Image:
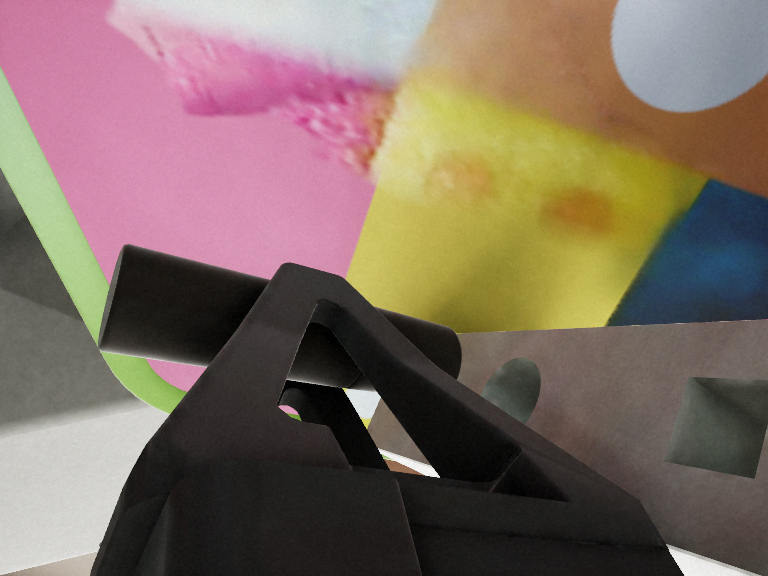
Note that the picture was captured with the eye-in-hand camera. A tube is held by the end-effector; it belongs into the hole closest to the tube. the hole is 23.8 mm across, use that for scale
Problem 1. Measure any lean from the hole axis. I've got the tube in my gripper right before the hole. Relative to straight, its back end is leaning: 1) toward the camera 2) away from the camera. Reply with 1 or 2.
1
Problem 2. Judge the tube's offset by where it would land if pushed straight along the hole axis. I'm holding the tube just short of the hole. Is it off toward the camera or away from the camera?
It's off toward the camera.
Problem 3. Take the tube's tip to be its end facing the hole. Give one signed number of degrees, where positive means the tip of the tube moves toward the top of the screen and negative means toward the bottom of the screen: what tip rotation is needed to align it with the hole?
-15
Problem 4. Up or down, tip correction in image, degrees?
Down 15°
